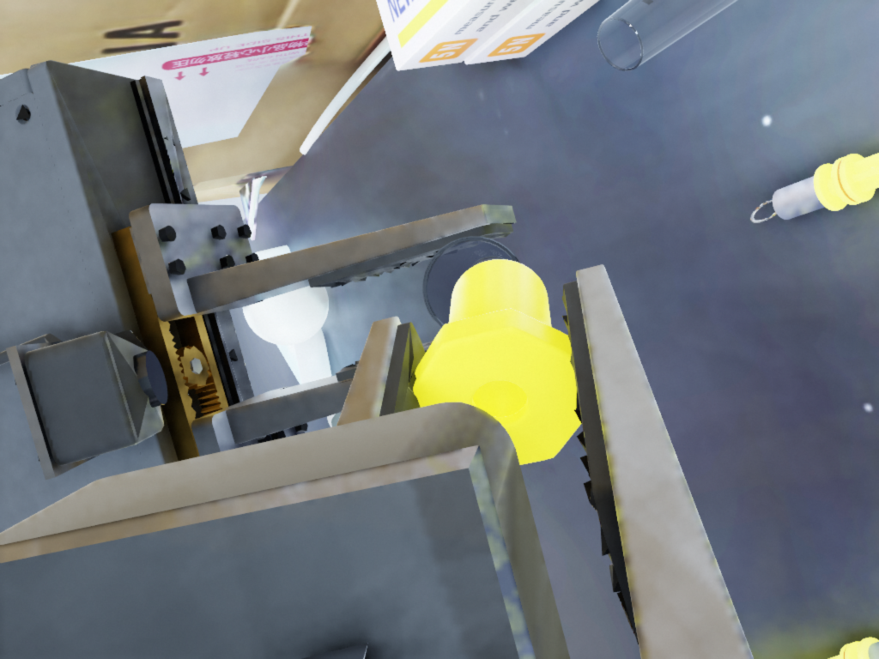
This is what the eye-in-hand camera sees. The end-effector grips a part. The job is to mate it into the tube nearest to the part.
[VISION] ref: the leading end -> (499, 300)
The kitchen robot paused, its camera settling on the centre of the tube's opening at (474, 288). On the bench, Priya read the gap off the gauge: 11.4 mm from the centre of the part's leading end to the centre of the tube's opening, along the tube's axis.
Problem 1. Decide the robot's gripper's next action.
Swing the part's tail end 28° up in the image, pivoting on its leading end. Move the part 4.7 mm left and 1.9 mm up in the image. Then guide it straight in.
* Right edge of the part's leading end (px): (547, 300)
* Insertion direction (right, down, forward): [0.09, -0.06, 0.99]
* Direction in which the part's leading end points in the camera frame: [0.06, -0.53, 0.85]
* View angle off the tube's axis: 3°
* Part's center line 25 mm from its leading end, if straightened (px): (496, 306)
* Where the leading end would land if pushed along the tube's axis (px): (500, 299)
